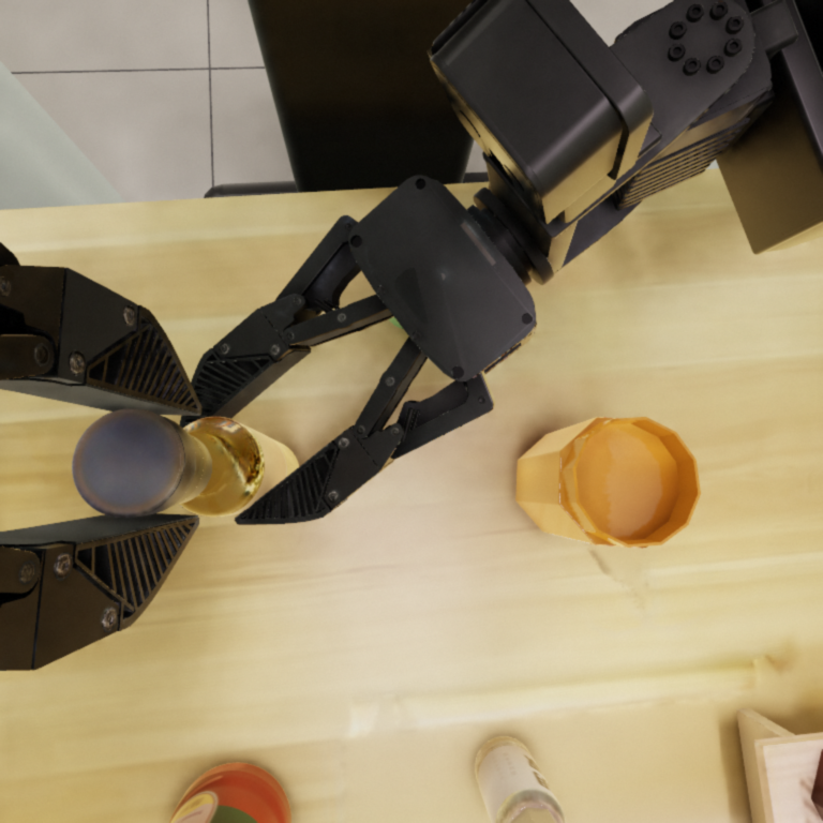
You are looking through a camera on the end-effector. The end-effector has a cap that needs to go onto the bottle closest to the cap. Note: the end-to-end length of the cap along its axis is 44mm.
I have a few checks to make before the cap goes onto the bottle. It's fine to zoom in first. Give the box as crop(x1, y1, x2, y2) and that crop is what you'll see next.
crop(80, 410, 260, 590)
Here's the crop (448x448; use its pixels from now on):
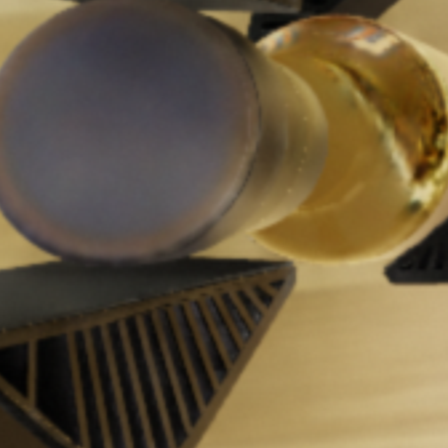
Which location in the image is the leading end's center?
[239, 144]
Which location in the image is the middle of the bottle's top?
[281, 131]
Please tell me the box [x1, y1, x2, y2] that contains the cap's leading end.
[149, 56, 328, 233]
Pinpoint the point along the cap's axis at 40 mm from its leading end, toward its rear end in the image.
[135, 134]
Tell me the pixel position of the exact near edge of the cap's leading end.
[329, 155]
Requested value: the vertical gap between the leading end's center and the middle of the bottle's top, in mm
12 mm
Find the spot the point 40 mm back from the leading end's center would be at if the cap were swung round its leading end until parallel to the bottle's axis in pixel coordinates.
[127, 131]
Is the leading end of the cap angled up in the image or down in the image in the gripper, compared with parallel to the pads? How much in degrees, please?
down, 2°
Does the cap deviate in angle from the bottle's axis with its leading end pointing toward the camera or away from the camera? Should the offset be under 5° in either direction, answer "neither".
neither
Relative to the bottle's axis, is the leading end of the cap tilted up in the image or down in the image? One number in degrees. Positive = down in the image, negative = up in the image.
0
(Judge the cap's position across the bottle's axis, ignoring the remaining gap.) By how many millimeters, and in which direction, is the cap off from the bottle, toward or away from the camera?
2 mm away from the camera
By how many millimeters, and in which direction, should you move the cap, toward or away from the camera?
2 mm toward the camera
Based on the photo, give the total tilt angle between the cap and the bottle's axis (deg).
1°
